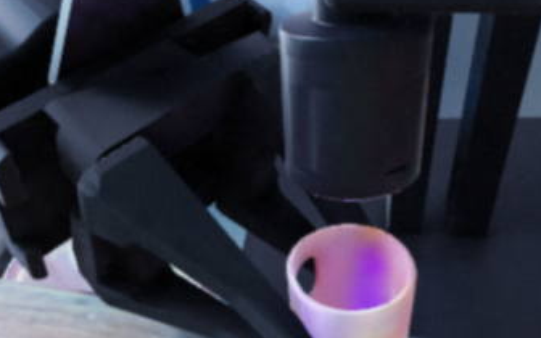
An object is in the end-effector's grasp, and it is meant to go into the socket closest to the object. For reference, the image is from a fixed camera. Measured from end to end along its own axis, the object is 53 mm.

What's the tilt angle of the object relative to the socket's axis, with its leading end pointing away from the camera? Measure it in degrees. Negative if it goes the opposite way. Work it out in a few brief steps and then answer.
Leading end at (351, 170)
30 mm back along its center line: (353, 24)
If it were straight, that would be at (354, 33)
The difference has a component of 11.7 px away from the camera
At about 2.31 px/mm, that's 11.7 / 2.31 = 5.1 mm
Its top leans asin(5.1 / 30) = 10° that way, so its leading end points towards the camera
Answer: -10

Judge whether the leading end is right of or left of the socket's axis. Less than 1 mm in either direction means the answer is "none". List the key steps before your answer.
Leading end at (351, 170), socket at (349, 265)
Gap along the axis ≈ 28.8 mm
Pushed straight in, it lands at (348, 263)
Its miss has a component of 0.8 px left
Scale that way ≈ 4.16 px/mm
Offset = 0.8 / 4.16 = 0.2 mm
Answer: none

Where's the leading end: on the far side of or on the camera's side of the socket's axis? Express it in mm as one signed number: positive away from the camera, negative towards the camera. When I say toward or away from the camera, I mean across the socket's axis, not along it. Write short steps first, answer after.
Leading end at (351, 170), socket at (349, 265)
Gap along the axis ≈ 28.8 mm
Pushed straight in, it lands at (348, 263)
Its miss has a component of 1.9 px away from the camera
Scale that way ≈ 2.94 px/mm
Offset = 1.9 / 2.94 = 0.6 mm
Answer: 0.6

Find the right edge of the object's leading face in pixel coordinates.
(419, 170)

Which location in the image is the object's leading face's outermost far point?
(351, 143)

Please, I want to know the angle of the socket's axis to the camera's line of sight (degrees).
43°

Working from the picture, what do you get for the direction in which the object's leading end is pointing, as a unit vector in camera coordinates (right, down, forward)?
[0.12, 0.84, 0.52]

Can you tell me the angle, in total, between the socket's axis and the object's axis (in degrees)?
10°
